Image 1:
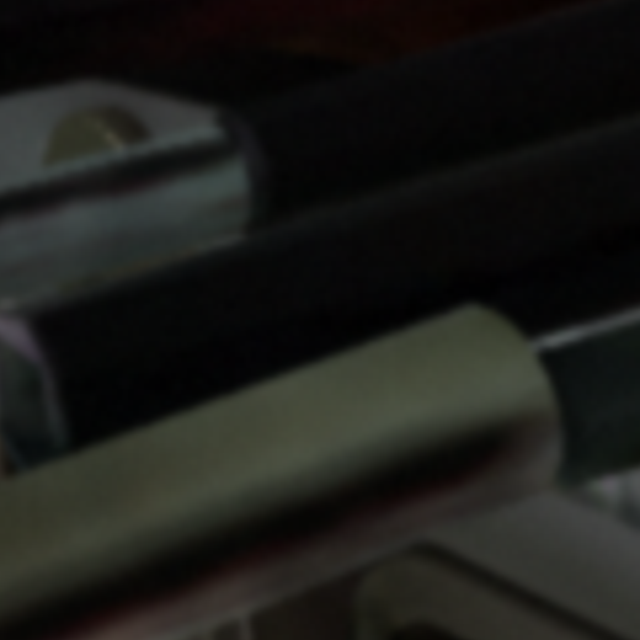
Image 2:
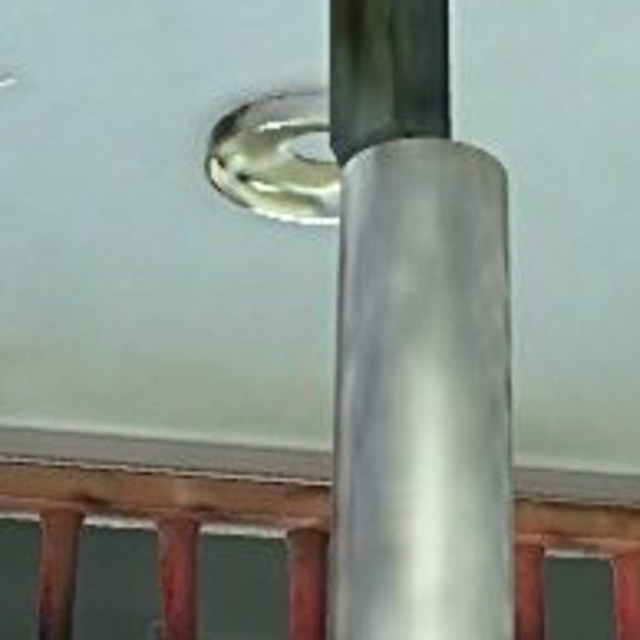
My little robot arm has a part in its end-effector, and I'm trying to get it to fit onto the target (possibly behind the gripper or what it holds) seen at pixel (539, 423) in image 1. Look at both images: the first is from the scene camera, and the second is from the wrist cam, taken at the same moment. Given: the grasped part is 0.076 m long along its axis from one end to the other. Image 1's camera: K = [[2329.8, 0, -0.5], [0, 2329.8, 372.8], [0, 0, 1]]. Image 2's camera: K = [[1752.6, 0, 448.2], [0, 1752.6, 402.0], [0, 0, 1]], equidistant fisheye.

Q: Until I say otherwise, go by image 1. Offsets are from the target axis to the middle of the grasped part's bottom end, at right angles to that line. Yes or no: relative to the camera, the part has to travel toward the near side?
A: Yes

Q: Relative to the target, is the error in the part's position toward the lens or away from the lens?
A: Away from the lens

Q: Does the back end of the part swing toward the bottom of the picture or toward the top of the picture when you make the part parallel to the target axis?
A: up

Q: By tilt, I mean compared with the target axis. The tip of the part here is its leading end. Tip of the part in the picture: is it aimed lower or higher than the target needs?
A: higher

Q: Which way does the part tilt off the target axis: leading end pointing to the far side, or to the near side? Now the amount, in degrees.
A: near side, 1 degree

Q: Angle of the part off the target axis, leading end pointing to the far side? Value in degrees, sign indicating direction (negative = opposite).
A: -1

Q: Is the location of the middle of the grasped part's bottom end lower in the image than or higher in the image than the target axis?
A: higher

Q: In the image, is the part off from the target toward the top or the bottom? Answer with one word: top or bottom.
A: top

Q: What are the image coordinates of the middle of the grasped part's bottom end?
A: (498, 400)

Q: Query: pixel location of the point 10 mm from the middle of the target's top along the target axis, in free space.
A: (402, 464)

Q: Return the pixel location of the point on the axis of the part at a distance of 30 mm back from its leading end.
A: (77, 566)

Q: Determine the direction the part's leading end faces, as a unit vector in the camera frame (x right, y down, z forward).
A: [0.88, -0.32, 0.35]

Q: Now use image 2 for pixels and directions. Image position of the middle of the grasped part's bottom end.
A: (424, 180)

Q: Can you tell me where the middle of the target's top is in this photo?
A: (389, 159)

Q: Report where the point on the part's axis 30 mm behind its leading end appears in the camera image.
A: (421, 572)

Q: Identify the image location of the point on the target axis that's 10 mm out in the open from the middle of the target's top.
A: (386, 287)

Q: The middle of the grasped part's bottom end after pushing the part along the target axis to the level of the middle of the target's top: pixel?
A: (424, 169)

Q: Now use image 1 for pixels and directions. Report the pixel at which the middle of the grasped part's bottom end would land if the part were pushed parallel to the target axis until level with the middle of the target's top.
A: (509, 397)
